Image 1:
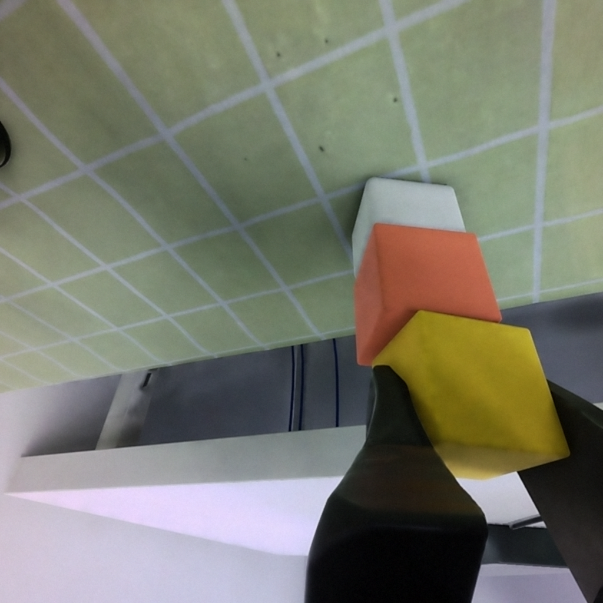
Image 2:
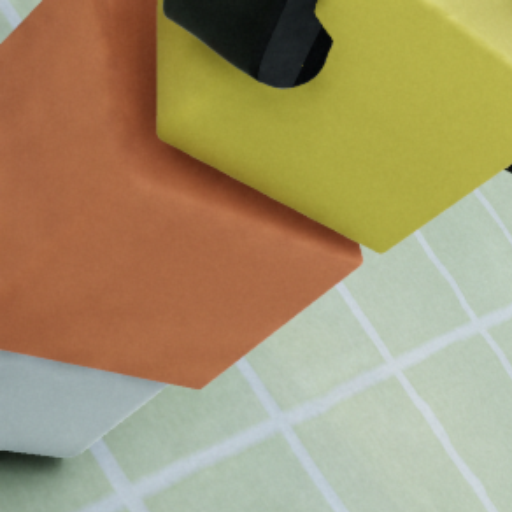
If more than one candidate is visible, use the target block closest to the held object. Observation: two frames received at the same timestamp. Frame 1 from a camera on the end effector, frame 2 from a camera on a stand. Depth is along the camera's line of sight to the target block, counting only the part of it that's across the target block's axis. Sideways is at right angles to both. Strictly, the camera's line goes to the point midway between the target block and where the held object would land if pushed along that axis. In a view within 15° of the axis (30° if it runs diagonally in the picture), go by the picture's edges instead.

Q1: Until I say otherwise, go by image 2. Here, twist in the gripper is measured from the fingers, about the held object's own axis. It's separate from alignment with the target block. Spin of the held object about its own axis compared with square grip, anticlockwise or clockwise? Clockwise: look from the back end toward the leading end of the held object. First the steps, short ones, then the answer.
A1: Across its leading end, its midline runs from [152, 35] to [371, 164]
Square in the fingers, that would run from [155, 59] to [366, 143]
So it's rolled about 13° clockwise
=> clockwise
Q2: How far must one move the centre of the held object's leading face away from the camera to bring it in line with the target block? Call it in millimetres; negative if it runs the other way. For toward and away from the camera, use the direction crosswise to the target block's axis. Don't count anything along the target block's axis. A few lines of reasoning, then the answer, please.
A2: Image 2: leading end at [270, 105], target block at [234, 113]
Image 1: leading end at [443, 345], target block at [422, 345]
Let g be the gap along the axis, d the offset away from image 2's camera, and s the offset downward in image 2
s ≈ 2.2 mm
In image 2 it looks 4.0 mm out along the axis: 0.84 g + 0.54 d = 4.0
In image 1 it looks 6.1 mm across the axis (right is positive): 0.9 d + 0.44 s = 6.1
Solving: g = 1.1 mm, d = 5.7 mm
=> -5.7
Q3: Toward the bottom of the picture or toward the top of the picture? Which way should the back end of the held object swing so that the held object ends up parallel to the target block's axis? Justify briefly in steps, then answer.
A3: Leading end at [270, 105]
20 mm back along its center line: [378, 17]
If it were straight, that would be at [374, 11]
The difference has a component of 6.9 px toward the bottom of the picture
At about 8.7 px/mm, that's 6.9 / 8.7 = 0.8 mm
Its back end leans asin(0.8 / 20) = 2° that way, so its leading end points toward the top of the picture
=> up
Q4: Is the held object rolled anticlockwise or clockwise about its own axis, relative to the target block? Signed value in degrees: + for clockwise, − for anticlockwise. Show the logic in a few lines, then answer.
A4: Across its leading end, its midline runs from [152, 35] to [371, 164]
Matched to the target block, that would run from [154, 51] to [368, 150]
So it's rolled about 9° clockwise
=> 9
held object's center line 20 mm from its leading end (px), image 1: [455, 408]
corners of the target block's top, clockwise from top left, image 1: [383, 307], [504, 319], [454, 375], [356, 366]
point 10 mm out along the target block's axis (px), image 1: [427, 374]
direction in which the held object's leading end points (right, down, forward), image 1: [0.03, -0.83, 0.56]
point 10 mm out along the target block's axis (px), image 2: [286, 66]
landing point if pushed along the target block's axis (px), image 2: [265, 110]
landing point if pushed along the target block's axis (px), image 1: [443, 342]
